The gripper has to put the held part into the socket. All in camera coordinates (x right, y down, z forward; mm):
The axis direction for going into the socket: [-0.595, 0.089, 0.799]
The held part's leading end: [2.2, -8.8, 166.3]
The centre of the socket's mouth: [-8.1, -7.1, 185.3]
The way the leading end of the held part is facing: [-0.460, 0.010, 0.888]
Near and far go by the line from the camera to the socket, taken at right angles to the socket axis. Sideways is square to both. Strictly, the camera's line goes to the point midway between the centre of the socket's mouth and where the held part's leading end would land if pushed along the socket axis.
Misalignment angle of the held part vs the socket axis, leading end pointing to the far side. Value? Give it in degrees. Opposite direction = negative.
10
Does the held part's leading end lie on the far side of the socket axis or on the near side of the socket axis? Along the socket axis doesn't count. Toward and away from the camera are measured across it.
near side
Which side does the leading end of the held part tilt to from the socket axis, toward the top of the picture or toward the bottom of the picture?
up
